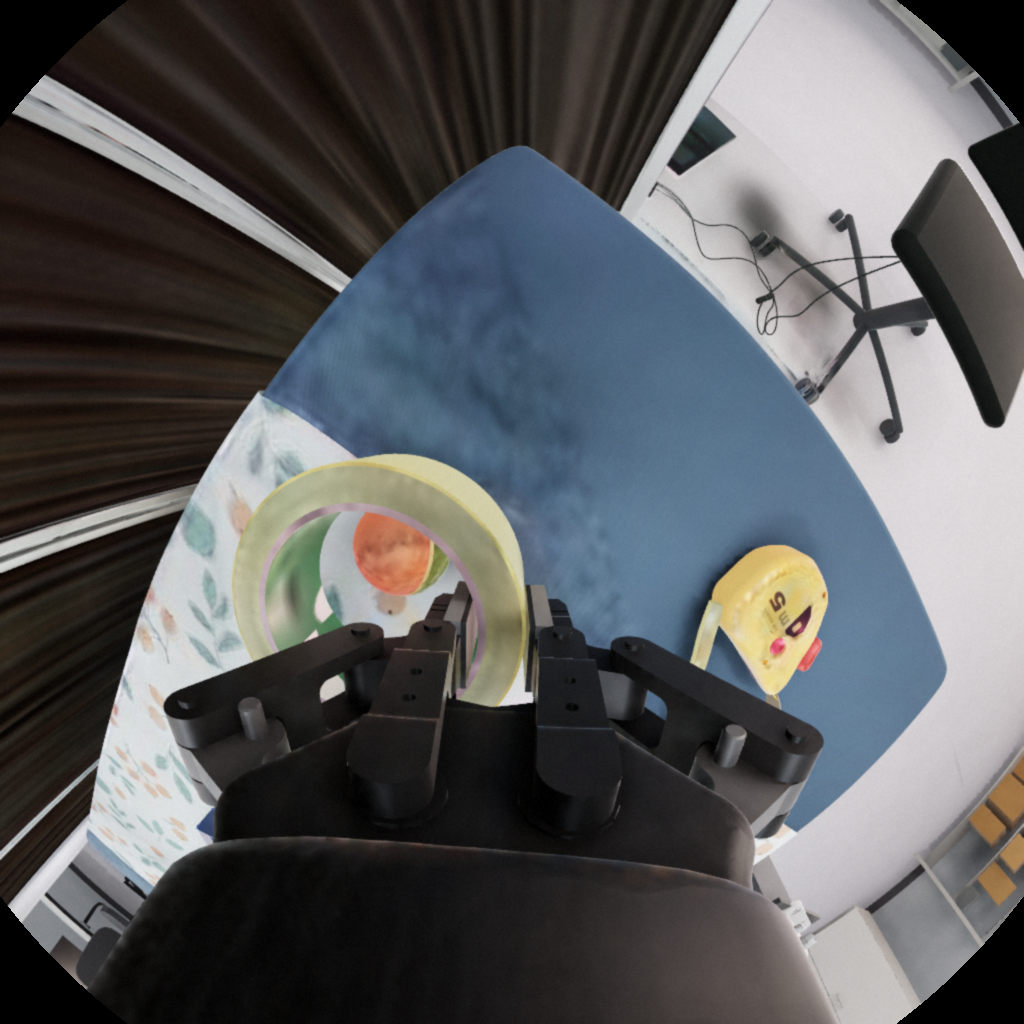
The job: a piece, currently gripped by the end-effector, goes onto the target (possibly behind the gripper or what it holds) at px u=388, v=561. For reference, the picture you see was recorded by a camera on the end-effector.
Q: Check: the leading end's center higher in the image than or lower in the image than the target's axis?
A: lower
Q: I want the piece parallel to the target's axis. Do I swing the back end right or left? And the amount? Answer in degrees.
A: 0 deg
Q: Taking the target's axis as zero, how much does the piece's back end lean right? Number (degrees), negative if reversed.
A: 0
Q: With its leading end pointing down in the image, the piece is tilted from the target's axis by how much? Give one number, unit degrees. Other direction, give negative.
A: 1
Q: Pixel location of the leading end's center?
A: (399, 578)
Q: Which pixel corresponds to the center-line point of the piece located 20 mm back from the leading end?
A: (386, 595)
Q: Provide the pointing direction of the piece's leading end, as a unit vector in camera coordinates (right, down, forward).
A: [0.01, -0.18, 0.98]
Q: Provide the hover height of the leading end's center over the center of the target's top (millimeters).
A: 10
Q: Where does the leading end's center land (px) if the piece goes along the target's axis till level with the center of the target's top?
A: (405, 570)
